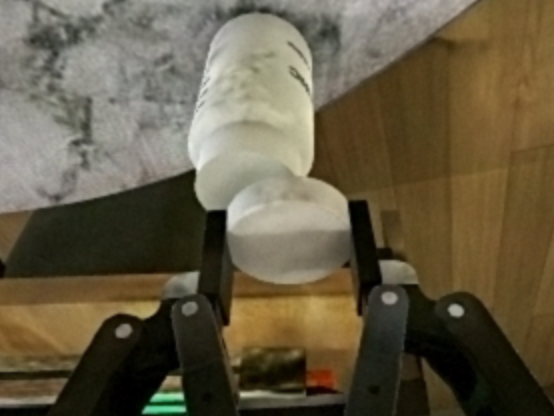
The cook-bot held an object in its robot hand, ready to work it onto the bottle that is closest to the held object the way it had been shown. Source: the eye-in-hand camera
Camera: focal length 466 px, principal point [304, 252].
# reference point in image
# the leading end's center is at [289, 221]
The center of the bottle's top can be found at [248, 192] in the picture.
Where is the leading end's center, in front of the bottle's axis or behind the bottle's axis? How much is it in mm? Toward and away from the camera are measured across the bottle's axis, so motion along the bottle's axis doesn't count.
1.2 mm behind
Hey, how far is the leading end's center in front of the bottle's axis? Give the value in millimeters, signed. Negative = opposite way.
-1.2
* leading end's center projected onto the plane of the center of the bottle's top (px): [290, 197]
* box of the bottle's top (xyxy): [195, 151, 300, 226]
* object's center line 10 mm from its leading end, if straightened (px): [289, 242]
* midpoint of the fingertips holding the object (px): [289, 219]
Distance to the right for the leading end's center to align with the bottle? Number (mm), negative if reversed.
-16.4
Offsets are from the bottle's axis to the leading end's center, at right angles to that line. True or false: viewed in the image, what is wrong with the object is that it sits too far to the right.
True
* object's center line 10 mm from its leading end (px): [289, 242]
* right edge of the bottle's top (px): [300, 196]
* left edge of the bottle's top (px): [194, 188]
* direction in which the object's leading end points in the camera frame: [-0.03, -0.78, 0.62]
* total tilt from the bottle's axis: 1.4°
